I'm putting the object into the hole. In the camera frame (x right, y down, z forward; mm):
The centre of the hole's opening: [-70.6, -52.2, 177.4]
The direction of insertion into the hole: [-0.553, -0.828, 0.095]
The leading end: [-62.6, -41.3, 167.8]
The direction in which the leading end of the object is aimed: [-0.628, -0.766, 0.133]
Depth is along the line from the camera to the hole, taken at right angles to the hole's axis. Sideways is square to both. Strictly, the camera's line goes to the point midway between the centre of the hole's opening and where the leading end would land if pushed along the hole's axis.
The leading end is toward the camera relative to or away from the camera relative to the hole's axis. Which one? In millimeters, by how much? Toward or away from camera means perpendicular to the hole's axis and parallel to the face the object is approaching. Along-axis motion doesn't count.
toward, 8 mm
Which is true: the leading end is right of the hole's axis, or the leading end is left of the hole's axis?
left
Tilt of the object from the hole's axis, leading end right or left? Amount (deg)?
left, 5°
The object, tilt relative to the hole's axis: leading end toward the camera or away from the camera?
away
